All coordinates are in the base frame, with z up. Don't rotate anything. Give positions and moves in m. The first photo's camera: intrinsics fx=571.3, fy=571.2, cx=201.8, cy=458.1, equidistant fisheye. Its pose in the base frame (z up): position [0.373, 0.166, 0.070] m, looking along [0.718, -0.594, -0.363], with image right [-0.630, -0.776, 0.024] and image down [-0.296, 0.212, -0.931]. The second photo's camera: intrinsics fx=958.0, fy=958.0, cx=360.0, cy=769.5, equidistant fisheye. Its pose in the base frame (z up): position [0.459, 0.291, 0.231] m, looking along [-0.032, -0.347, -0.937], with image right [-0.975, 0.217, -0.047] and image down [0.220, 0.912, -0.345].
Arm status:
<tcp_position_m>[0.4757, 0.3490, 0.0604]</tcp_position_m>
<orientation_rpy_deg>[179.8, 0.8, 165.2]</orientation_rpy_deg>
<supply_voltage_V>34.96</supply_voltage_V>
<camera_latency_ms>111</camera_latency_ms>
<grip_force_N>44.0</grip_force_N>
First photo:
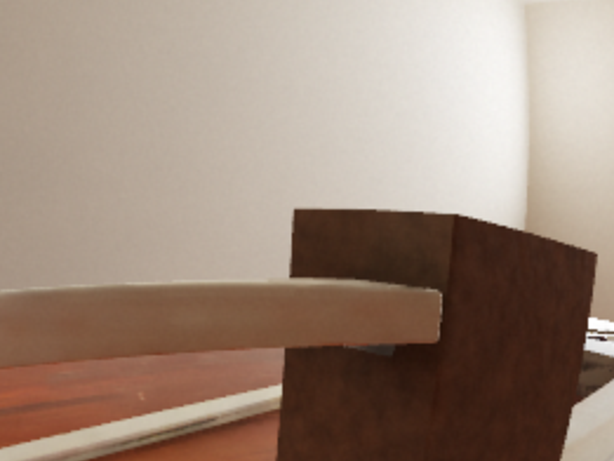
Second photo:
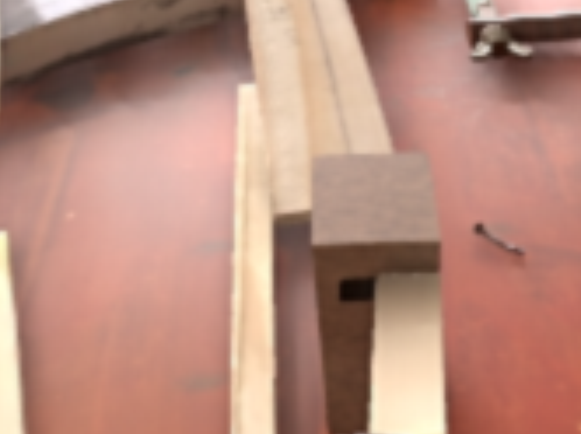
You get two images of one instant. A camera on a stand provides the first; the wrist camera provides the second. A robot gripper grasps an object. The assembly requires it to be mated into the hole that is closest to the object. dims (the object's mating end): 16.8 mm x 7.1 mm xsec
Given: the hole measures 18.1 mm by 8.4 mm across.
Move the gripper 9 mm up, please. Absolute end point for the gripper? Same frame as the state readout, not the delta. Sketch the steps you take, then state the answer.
Now at [0.4757, 0.3490, 0.0604]
Move by [0.0000, 0.0000, 0.0090]
x: 0.4757 + 0.0000 = 0.4757
y: 0.3490 + 0.0000 = 0.3490
z: 0.0604 + 0.0090 = 0.0694
=> [0.4757, 0.3490, 0.0694]
